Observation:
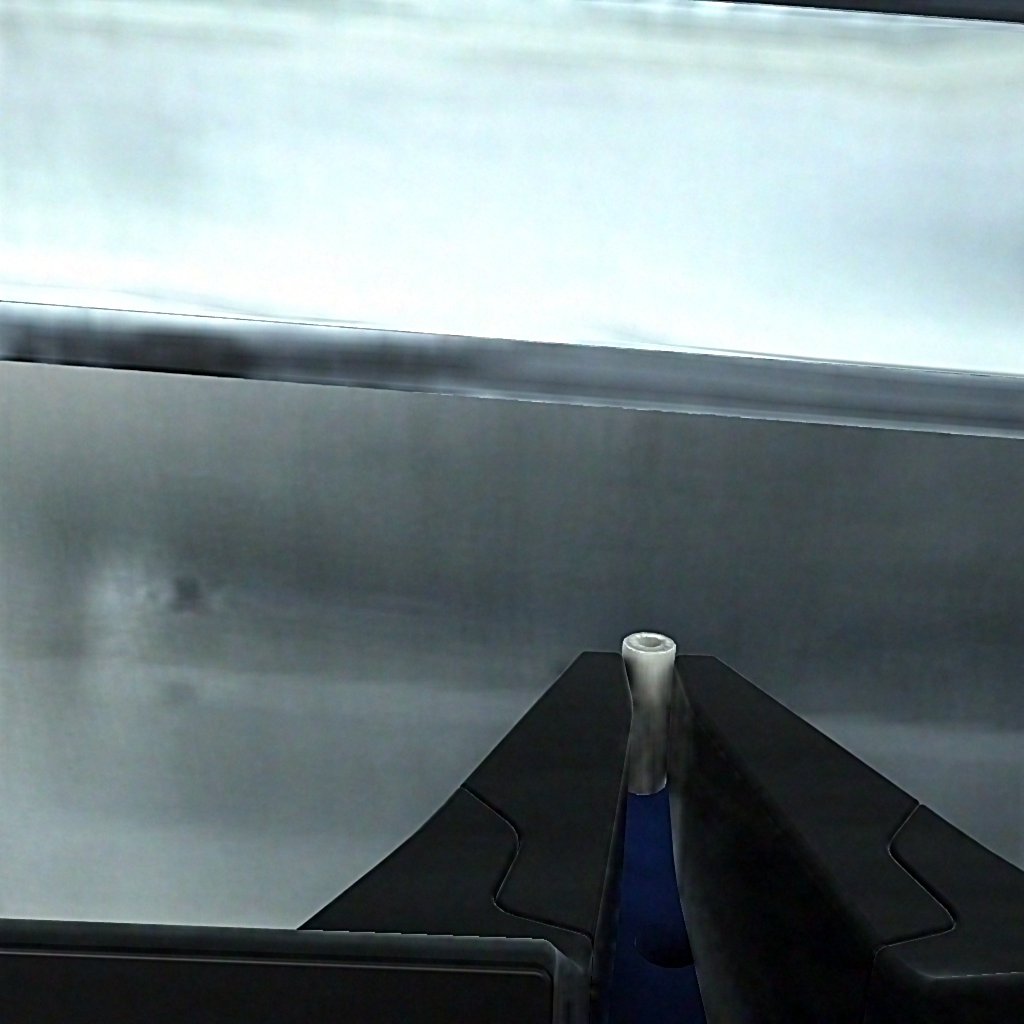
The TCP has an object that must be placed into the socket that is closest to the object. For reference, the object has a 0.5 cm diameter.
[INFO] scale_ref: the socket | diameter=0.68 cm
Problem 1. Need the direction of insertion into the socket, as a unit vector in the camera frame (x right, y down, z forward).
[-0.02, 0.95, 0.30]

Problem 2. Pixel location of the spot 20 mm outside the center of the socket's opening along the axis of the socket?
(681, 767)

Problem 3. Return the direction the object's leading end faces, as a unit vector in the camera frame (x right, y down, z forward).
[-0.02, 0.95, 0.31]

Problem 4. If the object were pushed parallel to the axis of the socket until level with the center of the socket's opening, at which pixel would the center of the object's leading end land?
(632, 924)

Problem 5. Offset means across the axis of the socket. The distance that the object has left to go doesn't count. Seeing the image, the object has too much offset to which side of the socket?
The left

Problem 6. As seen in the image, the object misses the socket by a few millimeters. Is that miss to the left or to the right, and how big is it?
To the left, 4 mm

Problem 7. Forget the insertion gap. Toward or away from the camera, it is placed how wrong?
Too far away from the camera

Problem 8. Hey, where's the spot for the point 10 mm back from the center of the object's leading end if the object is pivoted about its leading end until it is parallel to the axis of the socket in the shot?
(645, 689)

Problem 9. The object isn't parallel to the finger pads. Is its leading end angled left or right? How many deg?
0°

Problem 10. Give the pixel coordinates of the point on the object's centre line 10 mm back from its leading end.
(646, 690)

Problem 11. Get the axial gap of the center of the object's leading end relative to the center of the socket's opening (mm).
17

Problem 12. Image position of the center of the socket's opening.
(668, 944)

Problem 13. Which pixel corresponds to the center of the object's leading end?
(640, 782)

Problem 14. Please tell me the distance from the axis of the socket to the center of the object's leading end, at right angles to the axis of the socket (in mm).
4
